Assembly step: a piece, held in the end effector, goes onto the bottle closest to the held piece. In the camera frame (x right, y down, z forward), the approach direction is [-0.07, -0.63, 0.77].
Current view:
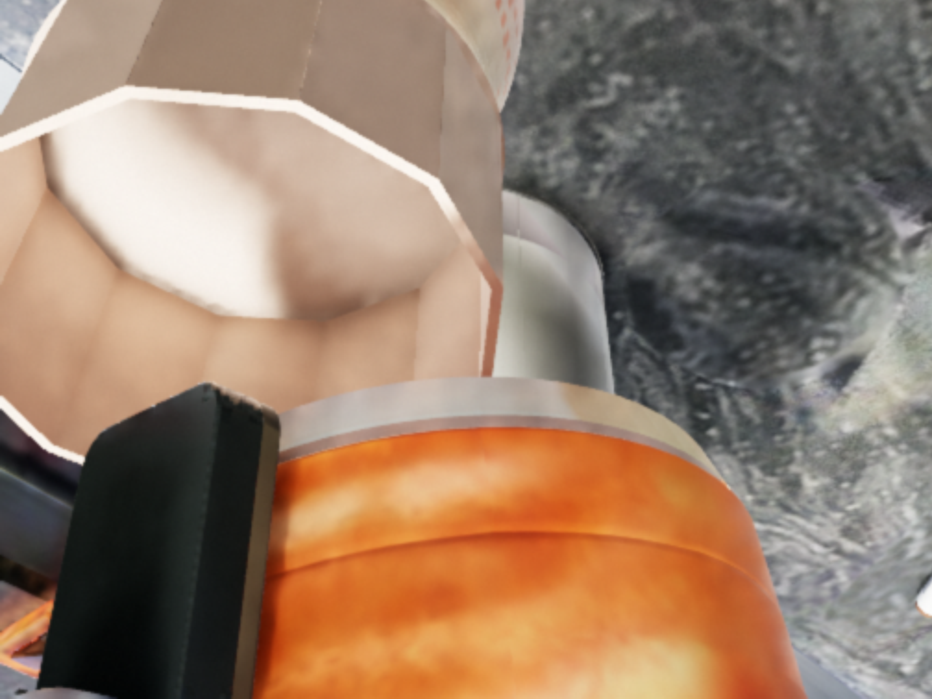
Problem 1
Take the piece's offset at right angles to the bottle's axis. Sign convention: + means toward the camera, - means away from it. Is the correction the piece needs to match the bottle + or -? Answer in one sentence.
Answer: The correction is +.
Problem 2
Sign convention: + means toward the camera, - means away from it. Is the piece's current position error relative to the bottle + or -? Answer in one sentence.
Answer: The error is -.
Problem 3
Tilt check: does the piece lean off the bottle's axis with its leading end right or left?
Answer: left
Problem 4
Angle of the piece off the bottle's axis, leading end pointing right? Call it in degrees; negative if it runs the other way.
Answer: -8
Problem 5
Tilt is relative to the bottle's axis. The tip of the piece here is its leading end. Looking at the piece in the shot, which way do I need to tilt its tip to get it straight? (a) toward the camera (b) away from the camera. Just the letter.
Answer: b
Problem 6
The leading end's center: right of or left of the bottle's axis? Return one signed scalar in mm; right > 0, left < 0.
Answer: 27
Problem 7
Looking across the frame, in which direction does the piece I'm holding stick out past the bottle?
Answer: To the right.
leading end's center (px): (436, 548)
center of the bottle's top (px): (225, 326)
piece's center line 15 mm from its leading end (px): (448, 674)
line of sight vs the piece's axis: 62 degrees
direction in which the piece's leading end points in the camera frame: [-0.16, -0.74, 0.65]
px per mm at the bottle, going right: 8.9
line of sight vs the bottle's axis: 44 degrees
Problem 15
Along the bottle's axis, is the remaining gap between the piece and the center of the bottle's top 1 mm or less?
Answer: no
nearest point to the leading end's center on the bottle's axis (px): (194, 452)
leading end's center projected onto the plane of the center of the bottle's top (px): (441, 422)
